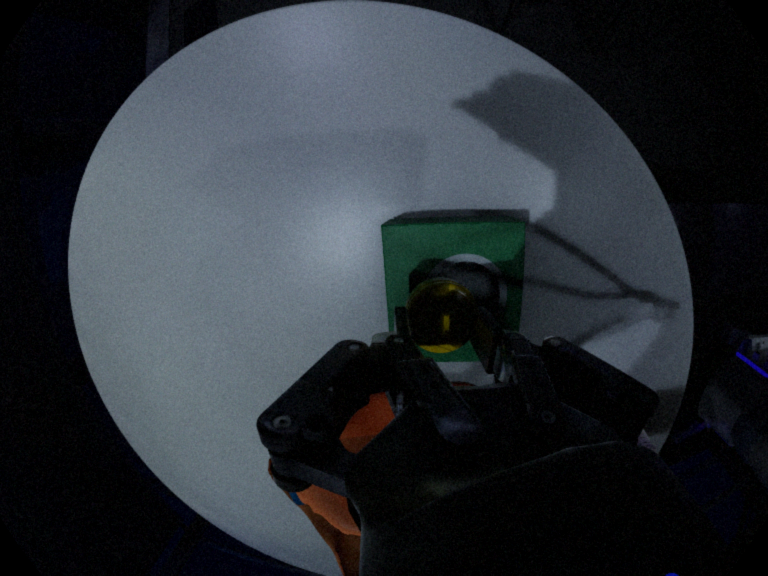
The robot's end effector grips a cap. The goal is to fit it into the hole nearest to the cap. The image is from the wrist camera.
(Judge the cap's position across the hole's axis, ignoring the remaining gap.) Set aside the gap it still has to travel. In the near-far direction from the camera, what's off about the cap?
It's too far from the camera.
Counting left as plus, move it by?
-16.2 mm
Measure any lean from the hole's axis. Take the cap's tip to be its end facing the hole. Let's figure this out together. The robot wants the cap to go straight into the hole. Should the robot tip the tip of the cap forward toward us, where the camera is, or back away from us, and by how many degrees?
Forward toward us, 4 degrees.
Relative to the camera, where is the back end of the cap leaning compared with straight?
Toward the camera
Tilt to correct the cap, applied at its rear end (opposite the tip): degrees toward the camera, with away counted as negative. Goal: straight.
-4°
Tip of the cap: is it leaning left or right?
Left.
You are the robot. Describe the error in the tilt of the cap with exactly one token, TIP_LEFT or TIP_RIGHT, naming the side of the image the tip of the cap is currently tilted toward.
TIP_LEFT
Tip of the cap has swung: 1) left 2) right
1
